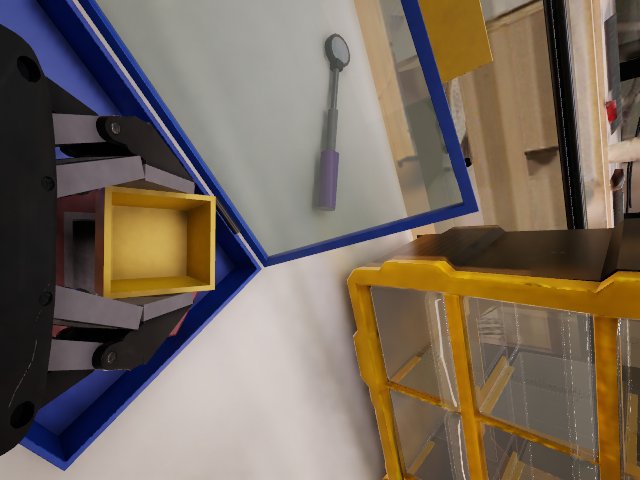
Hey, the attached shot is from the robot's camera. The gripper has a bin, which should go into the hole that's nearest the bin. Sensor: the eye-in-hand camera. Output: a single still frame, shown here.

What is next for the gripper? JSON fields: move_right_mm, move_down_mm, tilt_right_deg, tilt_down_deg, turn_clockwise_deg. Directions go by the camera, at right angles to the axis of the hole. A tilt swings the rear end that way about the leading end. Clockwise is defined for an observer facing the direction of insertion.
{"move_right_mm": -3.9, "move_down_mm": 11.6, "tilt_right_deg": 4, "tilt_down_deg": 0, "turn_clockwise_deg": -1}
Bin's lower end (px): [149, 242]
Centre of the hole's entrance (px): [127, 263]
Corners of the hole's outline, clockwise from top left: [72, 218], [171, 221], [172, 301], [73, 314]
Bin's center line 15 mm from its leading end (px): [157, 242]
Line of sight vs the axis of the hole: 14°
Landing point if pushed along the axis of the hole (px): [135, 243]
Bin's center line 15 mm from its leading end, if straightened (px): [159, 242]
